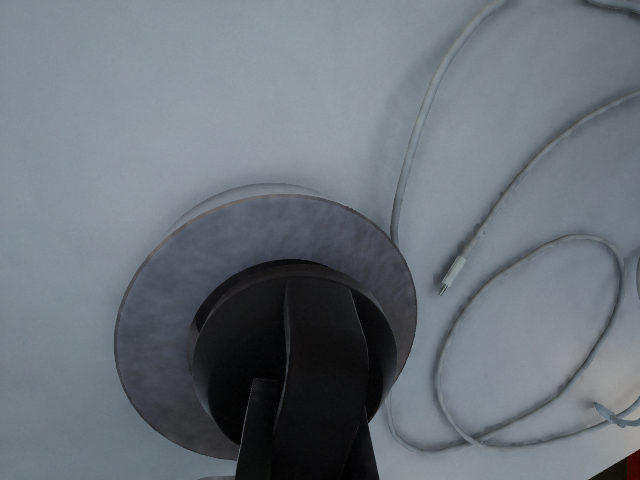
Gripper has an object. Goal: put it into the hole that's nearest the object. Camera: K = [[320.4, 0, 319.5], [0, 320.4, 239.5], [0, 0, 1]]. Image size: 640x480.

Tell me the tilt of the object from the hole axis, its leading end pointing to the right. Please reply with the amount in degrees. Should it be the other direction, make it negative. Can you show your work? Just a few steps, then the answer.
Leading end at (297,349)
50 mm back along its center line: (301,467)
If it were straight, that would be at (331,462)
The difference has a component of 31.0 px to the left
At about 3.89 px/mm, that's 31.0 / 3.89 = 8.0 mm
Its tail end leans asin(8.0 / 50) = 9° that way, so its leading end points to the right
So: 9
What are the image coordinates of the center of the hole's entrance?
(283,343)
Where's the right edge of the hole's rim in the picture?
(367,315)
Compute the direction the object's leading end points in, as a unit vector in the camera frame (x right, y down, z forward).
[-0.09, -0.29, 0.95]
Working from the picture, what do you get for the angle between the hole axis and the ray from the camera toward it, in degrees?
35 degrees
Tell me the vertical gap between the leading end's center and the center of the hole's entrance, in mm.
7.2 mm
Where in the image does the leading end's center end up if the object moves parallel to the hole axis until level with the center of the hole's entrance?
(293,339)
